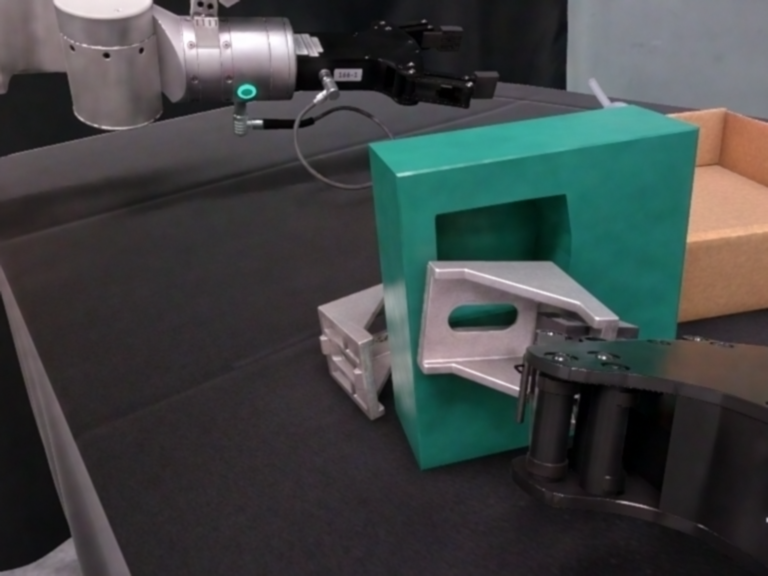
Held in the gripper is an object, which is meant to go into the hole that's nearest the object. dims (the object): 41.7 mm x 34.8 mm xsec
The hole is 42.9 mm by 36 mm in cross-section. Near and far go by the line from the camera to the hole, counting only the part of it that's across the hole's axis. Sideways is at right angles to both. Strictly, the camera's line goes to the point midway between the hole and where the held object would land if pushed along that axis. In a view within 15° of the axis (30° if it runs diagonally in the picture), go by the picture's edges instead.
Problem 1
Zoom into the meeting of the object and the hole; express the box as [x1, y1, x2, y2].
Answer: [230, 90, 610, 470]
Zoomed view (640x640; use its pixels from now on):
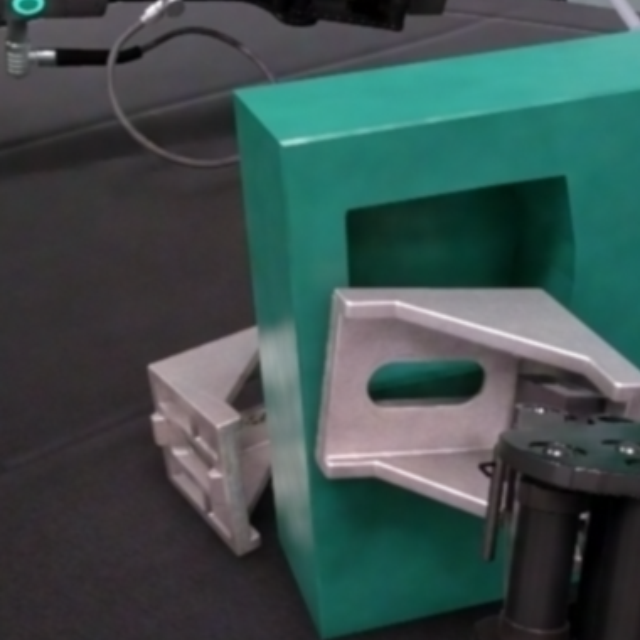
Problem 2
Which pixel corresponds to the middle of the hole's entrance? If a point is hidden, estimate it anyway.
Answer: (464, 284)
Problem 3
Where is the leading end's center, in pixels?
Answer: (426, 368)
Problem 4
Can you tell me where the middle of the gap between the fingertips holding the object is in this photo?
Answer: (560, 424)
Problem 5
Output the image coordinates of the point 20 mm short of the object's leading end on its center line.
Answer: (467, 421)
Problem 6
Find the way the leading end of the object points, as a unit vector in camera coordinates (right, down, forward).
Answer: [-0.22, -0.42, 0.88]
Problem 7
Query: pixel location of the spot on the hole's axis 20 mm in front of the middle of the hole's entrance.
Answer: (510, 330)
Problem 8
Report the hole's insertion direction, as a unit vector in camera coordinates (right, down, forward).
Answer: [-0.22, -0.41, 0.88]
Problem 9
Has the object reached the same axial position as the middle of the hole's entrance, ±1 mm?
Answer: Yes
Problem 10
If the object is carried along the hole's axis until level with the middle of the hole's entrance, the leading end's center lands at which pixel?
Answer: (425, 367)
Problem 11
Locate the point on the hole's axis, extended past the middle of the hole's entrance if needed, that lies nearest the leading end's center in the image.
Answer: (465, 285)
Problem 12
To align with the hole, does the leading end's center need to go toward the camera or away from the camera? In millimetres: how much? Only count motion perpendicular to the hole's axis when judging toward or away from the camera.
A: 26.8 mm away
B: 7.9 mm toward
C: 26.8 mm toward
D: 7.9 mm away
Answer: B
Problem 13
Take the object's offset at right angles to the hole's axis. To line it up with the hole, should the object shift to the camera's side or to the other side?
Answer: the camera's side
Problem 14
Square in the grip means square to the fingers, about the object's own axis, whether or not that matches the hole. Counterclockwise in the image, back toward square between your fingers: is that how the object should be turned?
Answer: No
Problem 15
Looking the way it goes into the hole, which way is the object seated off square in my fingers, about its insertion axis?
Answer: Counterclockwise
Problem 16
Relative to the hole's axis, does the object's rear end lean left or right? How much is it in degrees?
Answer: 0 degrees
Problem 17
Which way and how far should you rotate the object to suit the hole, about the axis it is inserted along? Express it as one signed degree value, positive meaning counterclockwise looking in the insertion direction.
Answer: +9°
